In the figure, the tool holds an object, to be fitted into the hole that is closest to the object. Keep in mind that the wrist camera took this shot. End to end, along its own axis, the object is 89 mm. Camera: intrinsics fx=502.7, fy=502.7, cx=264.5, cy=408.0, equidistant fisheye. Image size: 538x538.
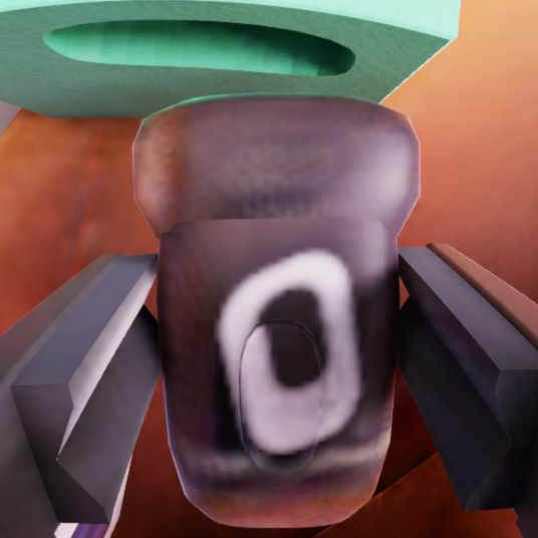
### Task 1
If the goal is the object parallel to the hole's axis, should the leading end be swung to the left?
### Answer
no

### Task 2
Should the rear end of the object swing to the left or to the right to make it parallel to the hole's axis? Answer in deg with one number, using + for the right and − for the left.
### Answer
-7.8

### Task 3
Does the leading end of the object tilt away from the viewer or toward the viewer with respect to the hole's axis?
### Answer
away

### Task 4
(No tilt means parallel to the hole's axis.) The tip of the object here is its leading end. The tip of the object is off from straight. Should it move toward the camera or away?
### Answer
toward

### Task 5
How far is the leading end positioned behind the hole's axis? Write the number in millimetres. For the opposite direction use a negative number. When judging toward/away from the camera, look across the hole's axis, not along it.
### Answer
+3

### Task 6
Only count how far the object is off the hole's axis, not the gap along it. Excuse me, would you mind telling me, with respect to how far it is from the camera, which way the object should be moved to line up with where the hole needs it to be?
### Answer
Nearer the camera

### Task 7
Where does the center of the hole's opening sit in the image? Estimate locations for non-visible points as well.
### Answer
(197, 47)

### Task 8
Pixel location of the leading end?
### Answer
(275, 103)

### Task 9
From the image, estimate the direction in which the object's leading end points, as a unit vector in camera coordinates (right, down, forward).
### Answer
[-0.02, -0.93, -0.37]

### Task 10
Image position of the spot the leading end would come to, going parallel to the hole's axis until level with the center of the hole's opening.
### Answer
(281, 61)
